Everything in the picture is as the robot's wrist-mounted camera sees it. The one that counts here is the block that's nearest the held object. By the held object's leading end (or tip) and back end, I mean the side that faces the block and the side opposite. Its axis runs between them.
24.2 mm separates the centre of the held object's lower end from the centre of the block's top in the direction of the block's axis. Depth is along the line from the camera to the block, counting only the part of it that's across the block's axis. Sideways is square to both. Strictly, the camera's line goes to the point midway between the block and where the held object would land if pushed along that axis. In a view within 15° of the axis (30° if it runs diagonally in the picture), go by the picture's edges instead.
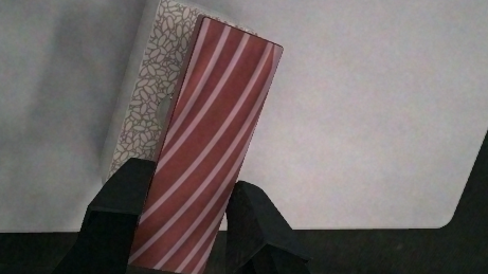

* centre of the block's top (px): (179, 114)
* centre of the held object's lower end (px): (198, 147)
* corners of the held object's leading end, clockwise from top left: (198, 12), (276, 40), (198, 262), (123, 249)
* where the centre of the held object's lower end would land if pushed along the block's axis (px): (181, 118)
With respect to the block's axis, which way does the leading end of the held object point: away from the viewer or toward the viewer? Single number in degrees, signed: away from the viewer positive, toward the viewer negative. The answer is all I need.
9
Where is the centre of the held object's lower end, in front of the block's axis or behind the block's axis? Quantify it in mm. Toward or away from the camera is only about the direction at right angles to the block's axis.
behind, 2 mm
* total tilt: 9 degrees
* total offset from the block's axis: 2 mm
